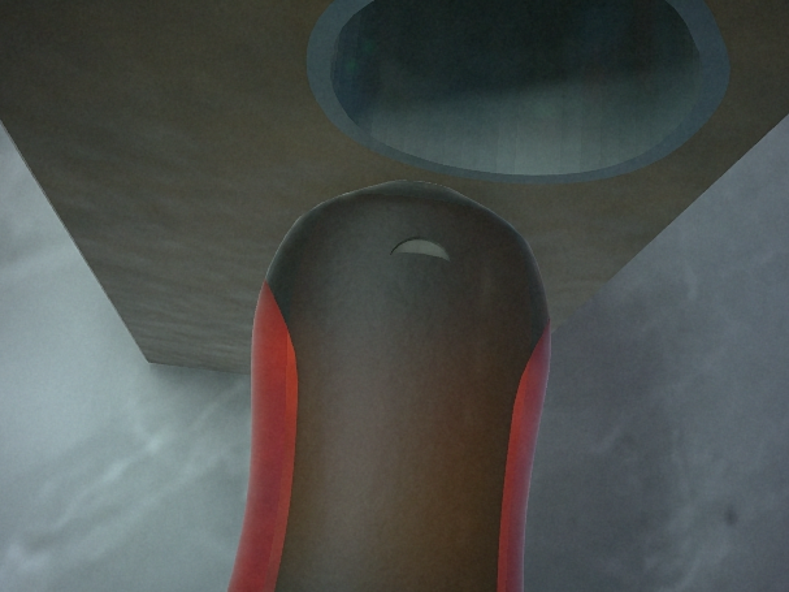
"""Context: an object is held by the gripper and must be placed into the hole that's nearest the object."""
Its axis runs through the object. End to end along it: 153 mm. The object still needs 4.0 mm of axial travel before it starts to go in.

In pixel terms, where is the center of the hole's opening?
(512, 90)
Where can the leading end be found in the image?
(416, 201)
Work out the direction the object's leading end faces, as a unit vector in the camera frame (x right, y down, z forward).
[0.10, -0.97, 0.21]
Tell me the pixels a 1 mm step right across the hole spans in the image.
16.1
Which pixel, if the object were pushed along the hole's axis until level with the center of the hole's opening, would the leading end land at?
(421, 150)
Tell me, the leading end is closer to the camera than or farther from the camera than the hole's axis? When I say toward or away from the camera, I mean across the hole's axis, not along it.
Farther
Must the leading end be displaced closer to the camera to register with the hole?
Yes
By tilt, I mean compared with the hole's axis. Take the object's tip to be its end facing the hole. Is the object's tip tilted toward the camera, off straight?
Yes.
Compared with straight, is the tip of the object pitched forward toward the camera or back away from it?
The tip is pitched forward toward the camera.
